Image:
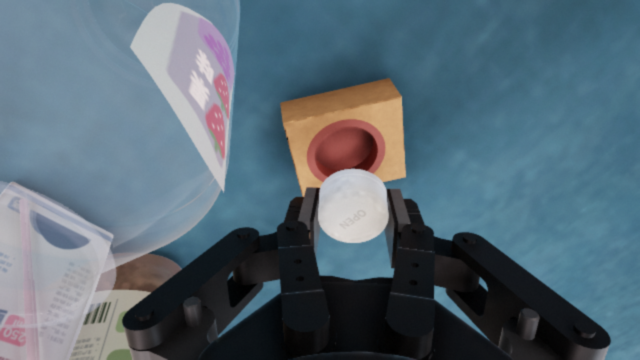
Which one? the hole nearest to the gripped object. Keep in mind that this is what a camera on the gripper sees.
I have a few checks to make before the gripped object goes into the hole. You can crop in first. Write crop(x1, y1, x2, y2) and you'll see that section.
crop(250, 90, 410, 250)
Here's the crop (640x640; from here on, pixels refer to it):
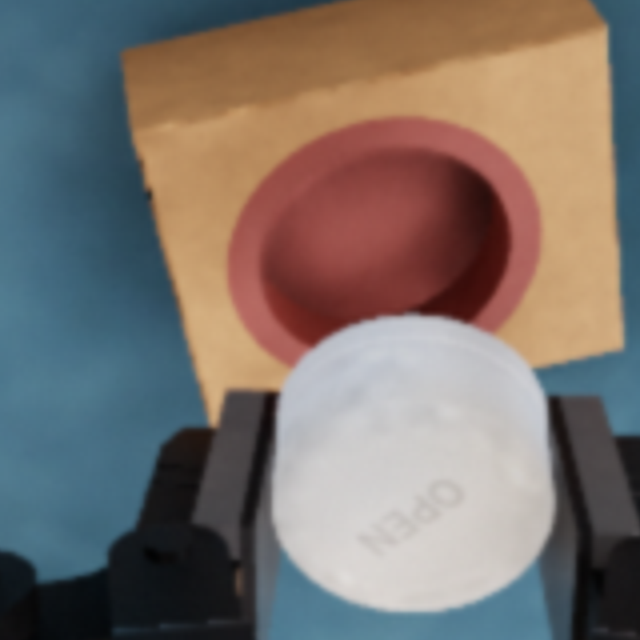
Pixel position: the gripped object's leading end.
x=411, y=424
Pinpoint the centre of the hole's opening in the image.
x=385, y=258
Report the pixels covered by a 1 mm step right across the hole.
7.5
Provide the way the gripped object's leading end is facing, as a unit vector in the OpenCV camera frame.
[0.06, -0.60, 0.80]
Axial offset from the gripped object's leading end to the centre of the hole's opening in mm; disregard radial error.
27 mm
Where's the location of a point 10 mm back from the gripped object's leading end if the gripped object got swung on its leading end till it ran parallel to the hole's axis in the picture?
x=428, y=478
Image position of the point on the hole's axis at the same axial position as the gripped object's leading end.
x=428, y=383
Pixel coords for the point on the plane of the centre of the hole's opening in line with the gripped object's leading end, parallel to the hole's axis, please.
x=370, y=297
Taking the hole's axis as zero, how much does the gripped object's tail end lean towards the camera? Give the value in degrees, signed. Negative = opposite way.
4
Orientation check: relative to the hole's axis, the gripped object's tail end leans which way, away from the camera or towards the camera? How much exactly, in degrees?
4° towards
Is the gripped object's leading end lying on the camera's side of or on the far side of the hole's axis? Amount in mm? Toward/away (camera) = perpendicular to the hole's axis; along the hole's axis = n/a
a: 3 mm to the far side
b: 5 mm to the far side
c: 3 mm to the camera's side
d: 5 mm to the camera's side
b
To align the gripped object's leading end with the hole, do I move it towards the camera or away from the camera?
towards
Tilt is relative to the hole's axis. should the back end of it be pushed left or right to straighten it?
right
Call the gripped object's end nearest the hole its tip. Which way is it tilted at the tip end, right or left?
right
